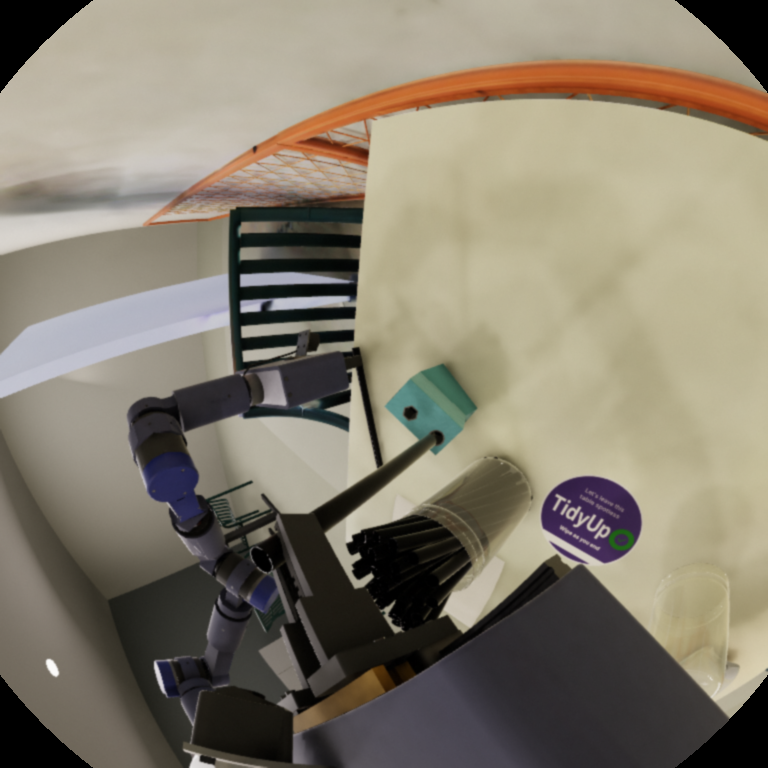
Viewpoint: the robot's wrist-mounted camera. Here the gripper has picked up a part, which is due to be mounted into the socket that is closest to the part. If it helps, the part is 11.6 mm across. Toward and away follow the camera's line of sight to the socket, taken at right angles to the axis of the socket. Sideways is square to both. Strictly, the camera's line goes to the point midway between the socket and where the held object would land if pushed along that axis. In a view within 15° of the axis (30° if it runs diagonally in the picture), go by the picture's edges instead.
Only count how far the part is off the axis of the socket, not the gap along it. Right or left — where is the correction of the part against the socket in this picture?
Right
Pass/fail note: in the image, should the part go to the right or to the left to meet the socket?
To the right
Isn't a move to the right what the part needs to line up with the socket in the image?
Yes
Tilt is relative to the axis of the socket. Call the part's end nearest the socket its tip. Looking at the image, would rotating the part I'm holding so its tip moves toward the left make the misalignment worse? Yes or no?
No
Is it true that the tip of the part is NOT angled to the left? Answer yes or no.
yes
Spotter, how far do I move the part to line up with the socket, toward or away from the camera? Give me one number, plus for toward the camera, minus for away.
-6.4 mm
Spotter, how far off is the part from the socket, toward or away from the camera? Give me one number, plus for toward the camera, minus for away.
+6.4 mm
